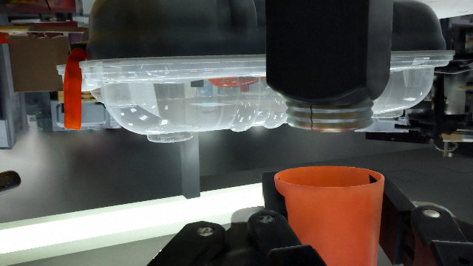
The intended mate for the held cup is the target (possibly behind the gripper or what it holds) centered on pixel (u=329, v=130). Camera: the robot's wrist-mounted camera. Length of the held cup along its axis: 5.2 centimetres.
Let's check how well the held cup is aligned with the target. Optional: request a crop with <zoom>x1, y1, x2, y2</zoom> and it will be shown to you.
<zoom>240, 66, 440, 266</zoom>
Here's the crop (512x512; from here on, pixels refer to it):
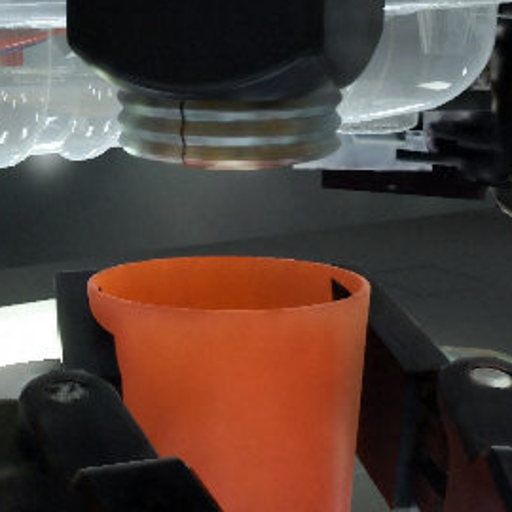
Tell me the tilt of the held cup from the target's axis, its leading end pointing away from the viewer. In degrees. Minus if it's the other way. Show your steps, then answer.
Leading end at (224, 277)
30 mm back along its center line: (230, 474)
If it were straight, that would be at (221, 467)
The difference has a component of 7.0 px toward the viewer
At about 2.99 px/mm, that's 7.0 / 2.99 = 2.3 mm
Its rear end leans asin(2.3 / 30) = 4° that way, so its leading end points away from the viewer
Final answer: 4
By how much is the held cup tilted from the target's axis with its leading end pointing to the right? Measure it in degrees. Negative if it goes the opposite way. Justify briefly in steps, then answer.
Leading end at (224, 277)
30 mm back along its center line: (230, 474)
If it were straight, that would be at (221, 467)
The difference has a component of 9.3 px to the right
At about 6.82 px/mm, that's 9.3 / 6.82 = 1.4 mm
Its rear end leans asin(1.4 / 30) = 3° that way, so its leading end points to the left
Final answer: -3
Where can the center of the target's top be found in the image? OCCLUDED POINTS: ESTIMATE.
(228, 165)
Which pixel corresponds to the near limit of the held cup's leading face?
(223, 308)
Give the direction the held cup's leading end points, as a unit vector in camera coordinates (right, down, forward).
[-0.05, -1.00, -0.08]
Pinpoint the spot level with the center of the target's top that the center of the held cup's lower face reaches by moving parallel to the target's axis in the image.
(226, 163)
